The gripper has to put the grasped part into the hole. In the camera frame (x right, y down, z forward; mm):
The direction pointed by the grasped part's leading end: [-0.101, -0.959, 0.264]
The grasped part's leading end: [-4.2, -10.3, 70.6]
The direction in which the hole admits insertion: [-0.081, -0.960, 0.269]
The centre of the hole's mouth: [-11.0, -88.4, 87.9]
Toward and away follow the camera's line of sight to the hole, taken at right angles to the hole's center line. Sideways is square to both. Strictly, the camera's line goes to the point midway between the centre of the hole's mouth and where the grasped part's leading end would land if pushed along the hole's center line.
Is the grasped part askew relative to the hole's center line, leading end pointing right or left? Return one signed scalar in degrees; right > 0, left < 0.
-1
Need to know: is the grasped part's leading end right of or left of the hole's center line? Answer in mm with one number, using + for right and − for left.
0.4
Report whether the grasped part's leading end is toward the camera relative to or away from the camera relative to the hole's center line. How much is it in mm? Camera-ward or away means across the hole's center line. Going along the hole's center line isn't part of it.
away, 4.4 mm
